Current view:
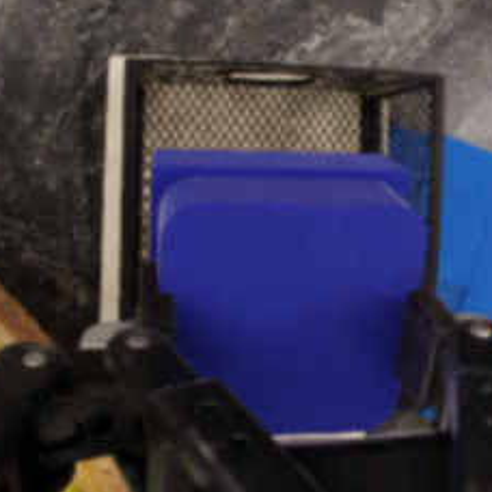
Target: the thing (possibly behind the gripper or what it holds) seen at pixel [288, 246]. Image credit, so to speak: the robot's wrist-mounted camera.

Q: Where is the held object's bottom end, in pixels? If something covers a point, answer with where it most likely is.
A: (264, 263)
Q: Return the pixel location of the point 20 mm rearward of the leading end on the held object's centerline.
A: (276, 294)
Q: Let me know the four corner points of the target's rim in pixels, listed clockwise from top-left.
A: (135, 62), (435, 78), (416, 407), (127, 415)
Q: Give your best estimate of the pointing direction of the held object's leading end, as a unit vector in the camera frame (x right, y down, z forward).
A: [0.01, -0.31, 0.95]
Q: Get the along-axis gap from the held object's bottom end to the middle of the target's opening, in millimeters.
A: 13.8
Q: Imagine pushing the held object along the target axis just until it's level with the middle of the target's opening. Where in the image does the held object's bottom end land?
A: (255, 256)
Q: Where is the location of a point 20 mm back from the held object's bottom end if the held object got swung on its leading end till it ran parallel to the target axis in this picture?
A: (280, 274)
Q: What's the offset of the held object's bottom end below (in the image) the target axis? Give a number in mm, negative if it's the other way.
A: 3.0
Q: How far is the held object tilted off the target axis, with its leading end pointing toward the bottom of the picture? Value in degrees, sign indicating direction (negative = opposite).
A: -14.9
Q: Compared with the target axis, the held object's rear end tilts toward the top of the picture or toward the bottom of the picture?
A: Down
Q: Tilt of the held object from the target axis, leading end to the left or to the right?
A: Right
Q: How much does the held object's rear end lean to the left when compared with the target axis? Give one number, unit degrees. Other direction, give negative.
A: 2.2
